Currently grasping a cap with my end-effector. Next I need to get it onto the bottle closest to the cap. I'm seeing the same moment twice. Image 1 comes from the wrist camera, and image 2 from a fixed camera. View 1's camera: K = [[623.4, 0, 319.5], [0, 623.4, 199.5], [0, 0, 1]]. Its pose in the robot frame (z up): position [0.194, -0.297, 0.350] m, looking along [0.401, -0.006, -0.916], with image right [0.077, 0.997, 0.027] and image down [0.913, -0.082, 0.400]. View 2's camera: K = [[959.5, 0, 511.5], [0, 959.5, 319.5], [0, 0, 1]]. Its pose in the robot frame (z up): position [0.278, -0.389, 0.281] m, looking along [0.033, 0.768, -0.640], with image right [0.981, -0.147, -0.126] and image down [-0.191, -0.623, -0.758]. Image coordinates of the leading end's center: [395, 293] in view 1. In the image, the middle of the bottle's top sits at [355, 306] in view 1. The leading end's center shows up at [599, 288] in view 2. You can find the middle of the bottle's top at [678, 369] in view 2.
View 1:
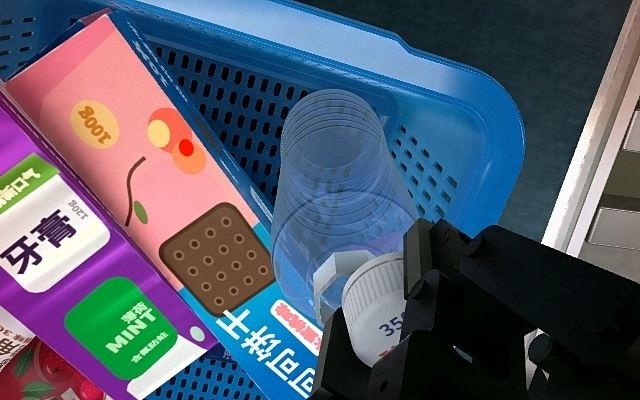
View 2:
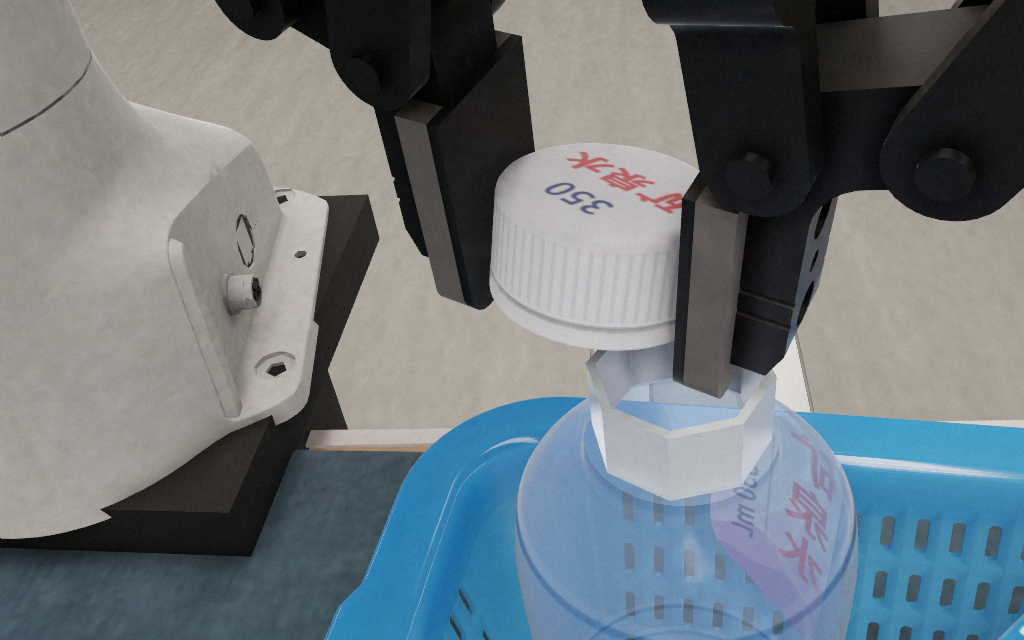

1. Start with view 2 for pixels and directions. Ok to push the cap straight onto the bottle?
Not yet. Swing the cap's back end 9° left and 7° toward the camera, pivoting on its leading end. Shift the cap 11.0 mm right and 9.6 mm toward the camera. Then push it straight on.
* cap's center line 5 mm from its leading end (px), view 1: [399, 305]
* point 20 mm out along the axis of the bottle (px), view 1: [361, 345]
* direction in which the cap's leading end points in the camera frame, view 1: [-0.13, -0.55, 0.82]
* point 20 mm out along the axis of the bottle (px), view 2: [676, 260]
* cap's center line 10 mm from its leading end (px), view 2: [605, 229]
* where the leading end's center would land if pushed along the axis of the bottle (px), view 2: [602, 330]
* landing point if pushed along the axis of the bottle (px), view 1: [392, 279]

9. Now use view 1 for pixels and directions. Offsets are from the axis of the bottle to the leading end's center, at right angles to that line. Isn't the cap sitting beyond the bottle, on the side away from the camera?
No
